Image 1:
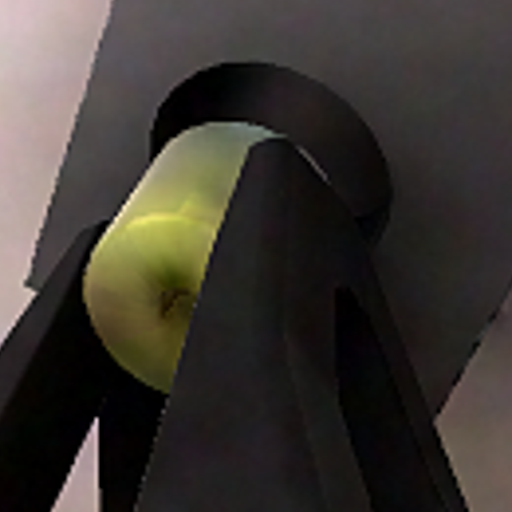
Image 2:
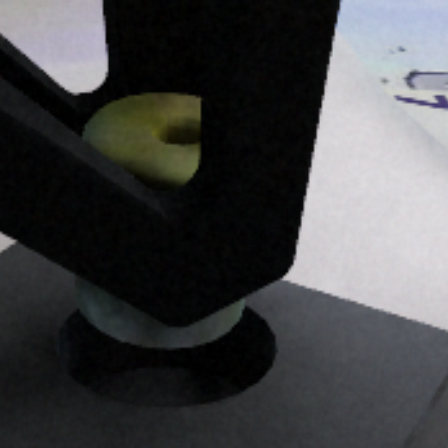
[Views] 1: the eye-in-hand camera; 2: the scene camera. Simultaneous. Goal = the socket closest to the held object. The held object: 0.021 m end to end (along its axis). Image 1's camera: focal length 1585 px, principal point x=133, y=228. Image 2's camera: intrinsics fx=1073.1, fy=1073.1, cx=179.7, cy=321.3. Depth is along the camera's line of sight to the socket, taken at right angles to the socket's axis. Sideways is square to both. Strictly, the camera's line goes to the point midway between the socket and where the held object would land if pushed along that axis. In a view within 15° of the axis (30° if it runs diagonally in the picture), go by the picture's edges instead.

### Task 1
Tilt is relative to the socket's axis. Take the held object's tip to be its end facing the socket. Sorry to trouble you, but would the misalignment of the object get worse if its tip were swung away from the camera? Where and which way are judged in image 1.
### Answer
Yes
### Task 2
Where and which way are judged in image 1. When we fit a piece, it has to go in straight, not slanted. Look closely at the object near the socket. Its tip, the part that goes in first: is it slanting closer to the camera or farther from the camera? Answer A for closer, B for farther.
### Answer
B
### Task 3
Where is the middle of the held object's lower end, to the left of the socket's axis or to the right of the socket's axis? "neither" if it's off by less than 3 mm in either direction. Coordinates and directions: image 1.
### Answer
neither
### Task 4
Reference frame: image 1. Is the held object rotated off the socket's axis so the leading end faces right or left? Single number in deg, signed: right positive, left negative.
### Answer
-1
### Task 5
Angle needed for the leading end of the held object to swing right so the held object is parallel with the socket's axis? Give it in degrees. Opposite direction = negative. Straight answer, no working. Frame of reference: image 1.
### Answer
+1
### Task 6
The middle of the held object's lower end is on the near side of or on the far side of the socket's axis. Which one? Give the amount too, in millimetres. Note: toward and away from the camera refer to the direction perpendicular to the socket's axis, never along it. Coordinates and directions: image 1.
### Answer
Far side, 2 mm
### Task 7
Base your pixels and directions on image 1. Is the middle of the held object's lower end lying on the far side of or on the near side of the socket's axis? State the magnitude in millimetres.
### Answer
Far side, 2 mm
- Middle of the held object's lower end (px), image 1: x=241, y=210
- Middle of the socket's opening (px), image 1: x=268, y=174
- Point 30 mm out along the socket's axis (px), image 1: x=163, y=338
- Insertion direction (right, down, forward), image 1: [0.37, -0.51, 0.77]
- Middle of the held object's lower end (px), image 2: x=159, y=295
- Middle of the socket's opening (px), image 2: x=167, y=341
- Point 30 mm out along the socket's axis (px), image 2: x=179, y=96
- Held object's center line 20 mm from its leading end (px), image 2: x=181, y=139
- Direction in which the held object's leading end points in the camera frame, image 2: [-0.13, 0.79, 0.59]
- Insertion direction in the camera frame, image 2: [-0.05, 0.85, 0.53]
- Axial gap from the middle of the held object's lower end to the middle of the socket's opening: 6 mm
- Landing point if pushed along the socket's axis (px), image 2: x=157, y=335
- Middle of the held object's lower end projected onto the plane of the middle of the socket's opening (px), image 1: x=258, y=183
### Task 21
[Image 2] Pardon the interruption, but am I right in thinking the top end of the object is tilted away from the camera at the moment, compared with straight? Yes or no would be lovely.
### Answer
No
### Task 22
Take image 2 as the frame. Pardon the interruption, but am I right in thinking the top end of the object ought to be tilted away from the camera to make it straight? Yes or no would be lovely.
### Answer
Yes
